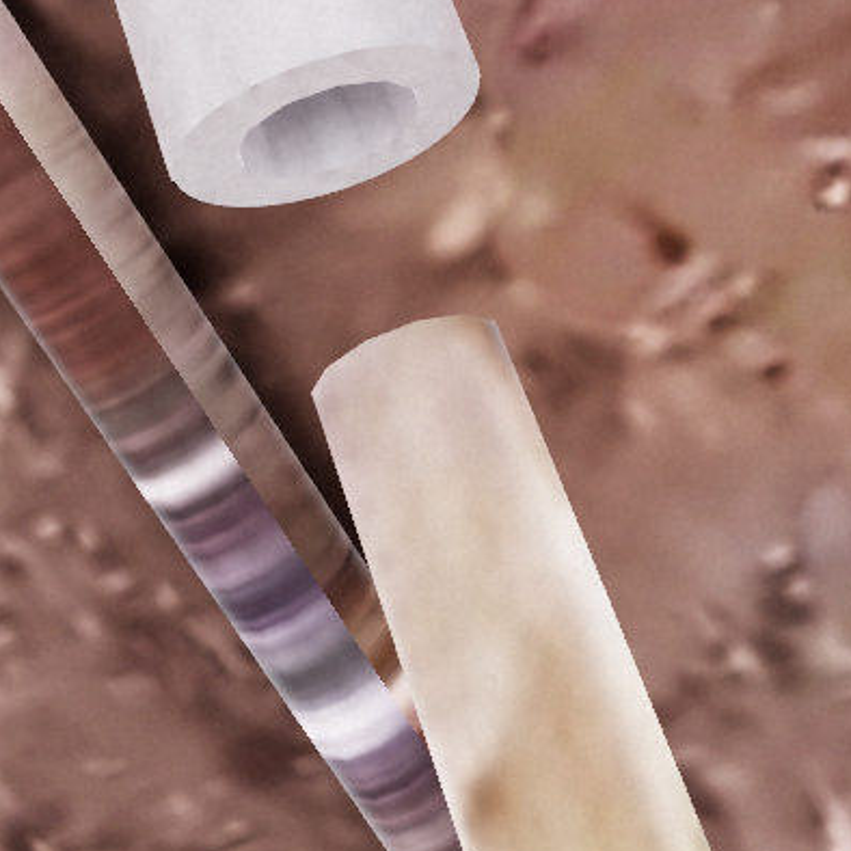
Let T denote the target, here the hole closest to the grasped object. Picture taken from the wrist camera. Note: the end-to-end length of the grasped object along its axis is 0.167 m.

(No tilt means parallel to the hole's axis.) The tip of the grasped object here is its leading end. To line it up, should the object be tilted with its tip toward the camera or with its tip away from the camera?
Tilt it 8° with its tip toward the camera.

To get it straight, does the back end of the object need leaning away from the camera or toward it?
Away from the camera

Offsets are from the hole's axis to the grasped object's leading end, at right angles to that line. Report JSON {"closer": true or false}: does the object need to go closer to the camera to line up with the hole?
{"closer": false}

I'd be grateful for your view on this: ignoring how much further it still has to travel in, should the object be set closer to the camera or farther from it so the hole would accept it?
farther
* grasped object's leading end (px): (408, 365)
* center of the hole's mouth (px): (329, 131)
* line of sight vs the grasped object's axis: 68°
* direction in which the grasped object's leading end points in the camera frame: [-0.35, -0.83, 0.44]
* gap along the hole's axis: 26.8 mm
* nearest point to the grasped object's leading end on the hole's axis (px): (415, 374)
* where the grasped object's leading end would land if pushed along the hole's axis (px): (319, 114)
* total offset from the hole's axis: 4.7 mm
